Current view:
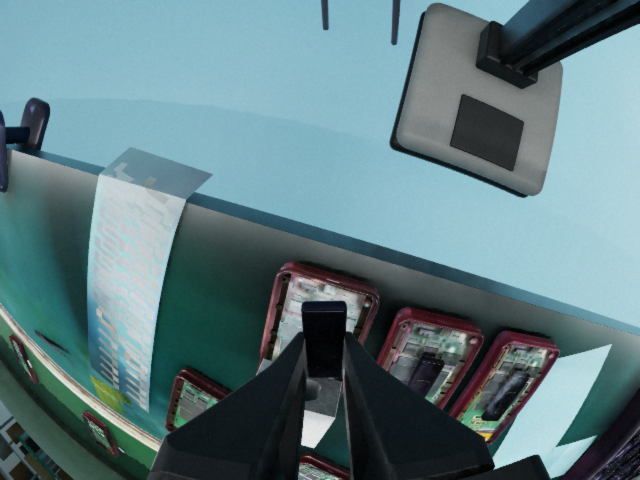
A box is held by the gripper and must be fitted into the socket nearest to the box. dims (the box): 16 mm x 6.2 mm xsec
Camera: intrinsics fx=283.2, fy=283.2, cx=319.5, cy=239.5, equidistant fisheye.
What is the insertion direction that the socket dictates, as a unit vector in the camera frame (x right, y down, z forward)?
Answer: [-0.20, 0.83, 0.51]

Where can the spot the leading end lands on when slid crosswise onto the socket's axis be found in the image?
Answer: [296, 384]

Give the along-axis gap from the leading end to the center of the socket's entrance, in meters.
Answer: 0.0020

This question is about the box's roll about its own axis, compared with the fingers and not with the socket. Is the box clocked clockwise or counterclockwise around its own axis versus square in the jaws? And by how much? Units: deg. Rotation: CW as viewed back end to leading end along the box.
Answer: 1° counterclockwise

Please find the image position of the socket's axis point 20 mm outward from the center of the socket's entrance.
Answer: [303, 363]

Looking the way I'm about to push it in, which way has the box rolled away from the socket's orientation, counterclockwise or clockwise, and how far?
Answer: Counterclockwise, 12°.

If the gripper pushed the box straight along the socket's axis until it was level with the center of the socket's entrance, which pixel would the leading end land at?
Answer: [323, 376]

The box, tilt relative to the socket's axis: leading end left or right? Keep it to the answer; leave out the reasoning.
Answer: Right

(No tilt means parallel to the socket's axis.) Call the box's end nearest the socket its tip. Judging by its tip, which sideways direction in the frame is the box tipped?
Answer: Right

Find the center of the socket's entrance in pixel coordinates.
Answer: [296, 386]

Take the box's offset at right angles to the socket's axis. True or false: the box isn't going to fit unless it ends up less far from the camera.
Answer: True

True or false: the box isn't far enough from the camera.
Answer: False

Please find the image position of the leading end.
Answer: [324, 374]

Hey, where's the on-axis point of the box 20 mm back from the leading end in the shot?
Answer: [324, 349]

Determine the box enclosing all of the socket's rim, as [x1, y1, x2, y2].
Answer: [272, 371, 320, 400]
